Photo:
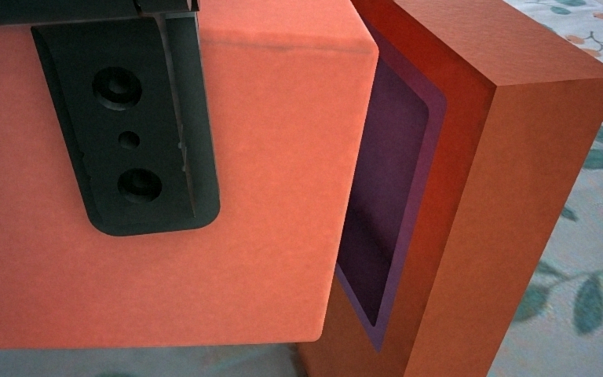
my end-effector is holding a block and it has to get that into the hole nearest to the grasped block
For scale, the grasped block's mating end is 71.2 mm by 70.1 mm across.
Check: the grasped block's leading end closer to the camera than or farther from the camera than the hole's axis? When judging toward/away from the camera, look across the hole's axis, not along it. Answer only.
Closer
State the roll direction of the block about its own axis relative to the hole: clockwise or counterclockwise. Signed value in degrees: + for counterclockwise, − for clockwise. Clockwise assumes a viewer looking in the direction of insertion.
1
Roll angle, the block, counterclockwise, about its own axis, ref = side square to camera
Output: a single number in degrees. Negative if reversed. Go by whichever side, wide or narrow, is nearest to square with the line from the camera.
-29
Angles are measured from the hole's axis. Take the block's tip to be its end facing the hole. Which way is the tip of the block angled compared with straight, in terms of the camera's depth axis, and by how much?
Toward the camera, 9°
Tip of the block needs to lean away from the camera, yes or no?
Yes
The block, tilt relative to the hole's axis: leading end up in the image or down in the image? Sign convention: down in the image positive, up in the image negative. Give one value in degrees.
8
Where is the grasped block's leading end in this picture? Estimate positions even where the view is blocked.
(320, 128)
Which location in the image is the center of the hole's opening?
(343, 154)
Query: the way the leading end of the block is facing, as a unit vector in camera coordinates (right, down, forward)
[0.99, 0.02, 0.17]
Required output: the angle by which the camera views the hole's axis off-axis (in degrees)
67
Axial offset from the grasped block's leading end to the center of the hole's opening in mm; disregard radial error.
19.4 mm
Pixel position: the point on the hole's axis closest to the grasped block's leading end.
(281, 161)
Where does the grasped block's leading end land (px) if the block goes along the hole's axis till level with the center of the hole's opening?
(393, 121)
